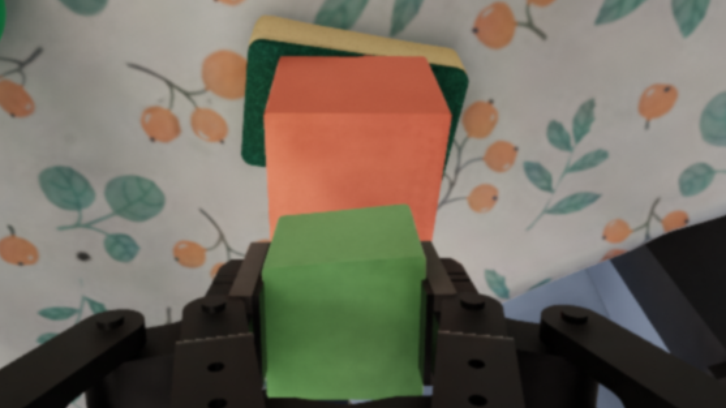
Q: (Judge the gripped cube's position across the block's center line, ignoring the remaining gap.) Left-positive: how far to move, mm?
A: -4.4 mm
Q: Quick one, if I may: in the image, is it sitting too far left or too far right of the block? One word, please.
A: left
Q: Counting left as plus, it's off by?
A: 4.4 mm
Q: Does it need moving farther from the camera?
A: Yes.
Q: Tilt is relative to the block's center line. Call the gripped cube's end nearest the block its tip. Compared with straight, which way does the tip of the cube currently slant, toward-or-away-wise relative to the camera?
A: Away from the camera
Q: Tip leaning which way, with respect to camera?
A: Away from the camera.
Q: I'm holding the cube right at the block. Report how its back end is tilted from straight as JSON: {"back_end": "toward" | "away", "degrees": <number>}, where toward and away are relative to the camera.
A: {"back_end": "toward", "degrees": 16.1}
